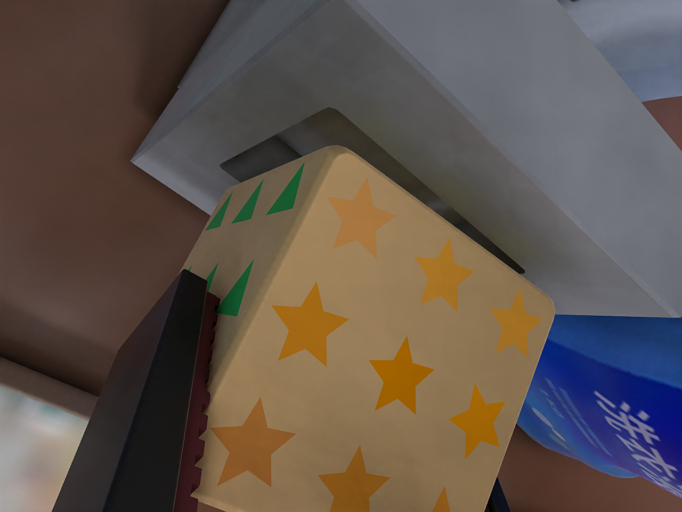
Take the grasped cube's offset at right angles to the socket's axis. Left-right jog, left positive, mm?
6 mm
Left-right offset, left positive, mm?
-6 mm
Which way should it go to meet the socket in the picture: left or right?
Left
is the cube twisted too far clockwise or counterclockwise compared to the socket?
counterclockwise
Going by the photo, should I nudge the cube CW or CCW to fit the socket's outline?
Nudge it 2.0° CW.
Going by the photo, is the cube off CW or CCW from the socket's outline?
It's off 2.0° CCW.
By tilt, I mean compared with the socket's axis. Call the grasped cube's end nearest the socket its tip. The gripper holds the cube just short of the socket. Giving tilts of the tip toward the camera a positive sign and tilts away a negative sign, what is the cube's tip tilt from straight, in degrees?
+3.6°
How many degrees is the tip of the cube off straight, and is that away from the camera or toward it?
3.6°, toward the camera
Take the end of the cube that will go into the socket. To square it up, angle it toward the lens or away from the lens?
Away from the lens
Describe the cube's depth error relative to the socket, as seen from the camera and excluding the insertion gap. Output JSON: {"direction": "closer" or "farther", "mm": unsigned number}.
{"direction": "closer", "mm": 10}
